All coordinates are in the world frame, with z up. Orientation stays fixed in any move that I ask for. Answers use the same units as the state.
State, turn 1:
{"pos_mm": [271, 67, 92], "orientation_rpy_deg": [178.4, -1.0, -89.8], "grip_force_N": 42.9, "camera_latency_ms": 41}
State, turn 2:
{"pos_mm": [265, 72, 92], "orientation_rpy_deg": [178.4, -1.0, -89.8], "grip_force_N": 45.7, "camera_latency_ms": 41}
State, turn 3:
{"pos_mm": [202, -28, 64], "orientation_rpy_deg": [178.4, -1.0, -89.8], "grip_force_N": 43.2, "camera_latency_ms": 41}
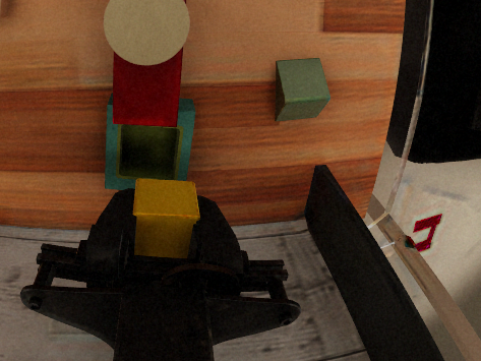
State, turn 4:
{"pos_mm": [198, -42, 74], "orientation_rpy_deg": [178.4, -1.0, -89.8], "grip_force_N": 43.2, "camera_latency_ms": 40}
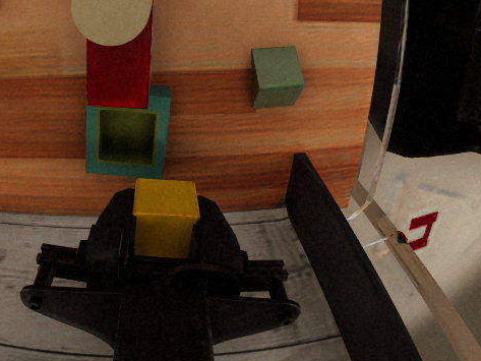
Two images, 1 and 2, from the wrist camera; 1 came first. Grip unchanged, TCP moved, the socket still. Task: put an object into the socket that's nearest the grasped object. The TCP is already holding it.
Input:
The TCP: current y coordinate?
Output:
-42 mm

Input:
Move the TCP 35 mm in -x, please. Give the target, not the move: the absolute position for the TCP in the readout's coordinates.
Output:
[163, -42, 74]
